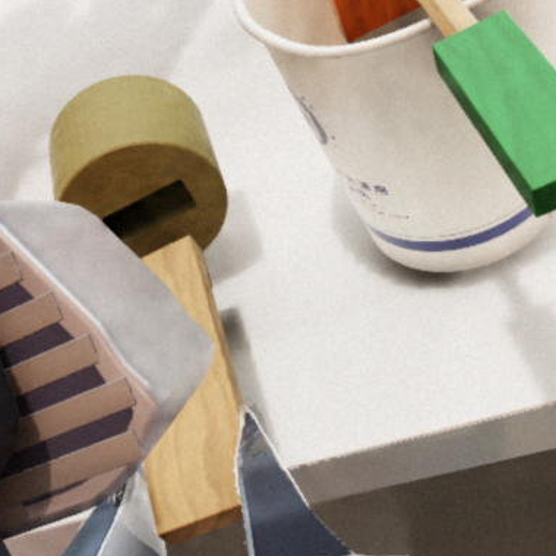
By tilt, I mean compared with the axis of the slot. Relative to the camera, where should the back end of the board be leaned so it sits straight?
Toward the camera
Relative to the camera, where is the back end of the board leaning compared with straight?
Away from the camera
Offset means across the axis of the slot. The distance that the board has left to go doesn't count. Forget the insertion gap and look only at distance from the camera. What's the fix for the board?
Move it toward the camera.
